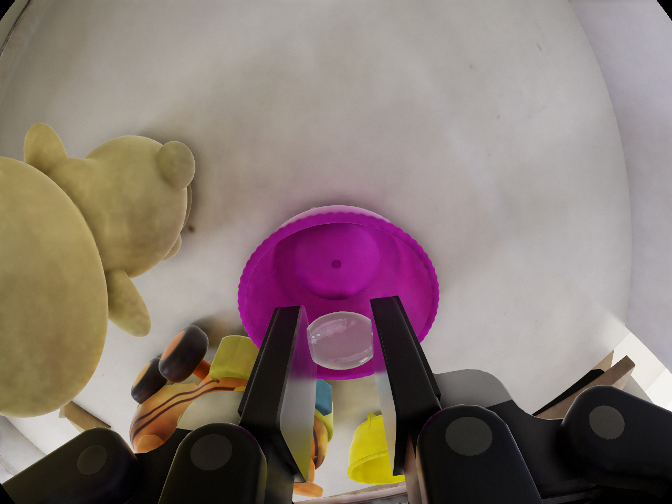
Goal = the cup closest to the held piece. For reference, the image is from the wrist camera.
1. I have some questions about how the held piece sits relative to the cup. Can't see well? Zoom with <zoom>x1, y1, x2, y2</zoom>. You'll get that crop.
<zoom>170, 144, 530, 504</zoom>
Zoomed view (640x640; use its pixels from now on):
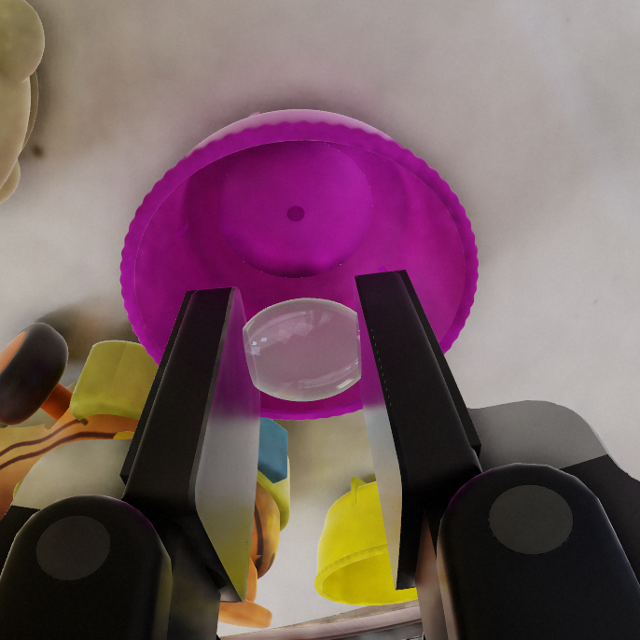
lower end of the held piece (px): [304, 339]
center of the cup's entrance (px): [301, 304]
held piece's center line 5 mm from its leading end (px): [305, 364]
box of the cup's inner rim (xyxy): [134, 141, 466, 414]
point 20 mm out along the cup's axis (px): [308, 396]
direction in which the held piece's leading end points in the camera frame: [-0.02, -0.48, 0.88]
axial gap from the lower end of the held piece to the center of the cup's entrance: 8.2 mm
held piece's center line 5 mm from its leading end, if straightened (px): [306, 362]
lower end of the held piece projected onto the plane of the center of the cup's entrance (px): [302, 306]

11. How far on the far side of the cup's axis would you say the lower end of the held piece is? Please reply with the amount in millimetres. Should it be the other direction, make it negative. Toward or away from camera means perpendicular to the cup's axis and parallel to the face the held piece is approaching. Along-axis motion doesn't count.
+0.3

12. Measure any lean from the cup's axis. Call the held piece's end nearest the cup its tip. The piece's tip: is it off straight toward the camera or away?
Toward, by 4.7°.

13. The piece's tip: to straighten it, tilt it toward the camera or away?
Away, by 4.7°.
